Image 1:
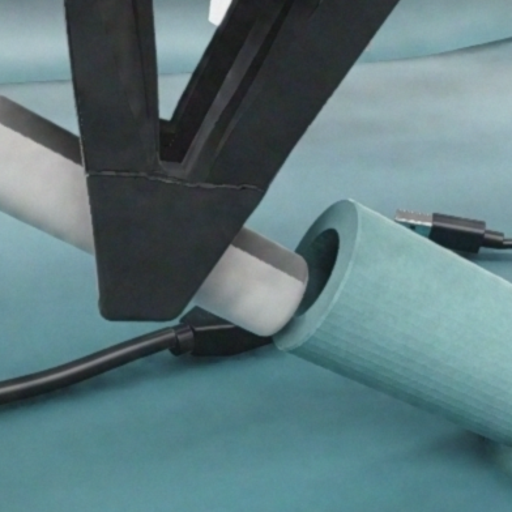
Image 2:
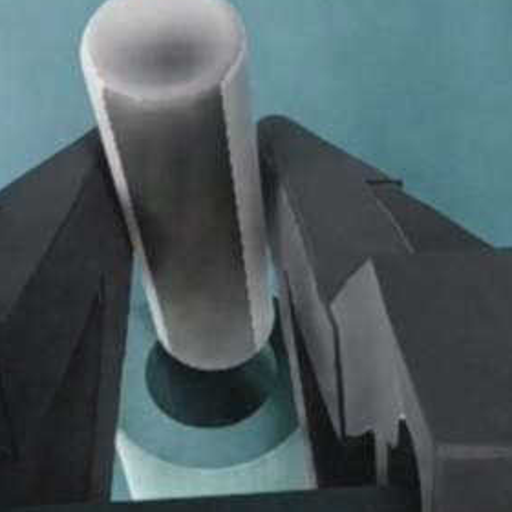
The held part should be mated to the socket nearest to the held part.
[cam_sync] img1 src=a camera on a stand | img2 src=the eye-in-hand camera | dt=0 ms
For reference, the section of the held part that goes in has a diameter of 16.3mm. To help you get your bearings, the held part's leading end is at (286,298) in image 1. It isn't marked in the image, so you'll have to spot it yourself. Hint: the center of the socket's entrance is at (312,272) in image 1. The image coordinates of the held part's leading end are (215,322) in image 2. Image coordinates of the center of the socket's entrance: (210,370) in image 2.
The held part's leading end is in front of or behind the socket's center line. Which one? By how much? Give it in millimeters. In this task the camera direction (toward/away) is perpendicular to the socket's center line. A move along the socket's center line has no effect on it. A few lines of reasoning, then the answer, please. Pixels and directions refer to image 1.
Image 1: leading end at (286,298), socket at (312,272)
Image 2: leading end at (215,322), socket at (210,370)
Let g be the gap along the axis, d the offset away from image 1's camera, and s the offset downward in image 1
s ≈ 6.3 mm
In image 1 it looks 2.1 mm out along the axis: 0.94 g + 0.35 d - 0.01 s = 2.1
In image 2 it looks 1.6 mm across the axis (right is positive): 0.99 d - 0.16 s = 1.6
Solving: g = 1.3 mm, d = 2.6 mm
Final answer: 2.6 mm behind

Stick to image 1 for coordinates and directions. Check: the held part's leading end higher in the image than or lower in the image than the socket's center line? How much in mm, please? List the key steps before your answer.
Leading end at (286,298), socket at (312,272)
Gap along the axis ≈ 1.3 mm
Pushed straight in, it lands at (293,301)
Its miss has a component of 35.1 px toward the bottom of the picture
Scale that way ≈ 5.57 px/mm
Offset = 35.1 / 5.57 = 6.3 mm
Final answer: 6.3 mm lower

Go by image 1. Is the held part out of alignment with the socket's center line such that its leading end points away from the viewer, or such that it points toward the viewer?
Away
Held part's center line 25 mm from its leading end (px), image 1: (163,235)
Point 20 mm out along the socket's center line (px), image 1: (213,224)
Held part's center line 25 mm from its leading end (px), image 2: (198,224)
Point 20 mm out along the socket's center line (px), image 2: (199,291)
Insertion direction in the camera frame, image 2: [0.07, 0.51, 0.86]
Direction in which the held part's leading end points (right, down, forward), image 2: [0.09, 0.46, 0.88]
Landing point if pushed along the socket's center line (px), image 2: (216,327)
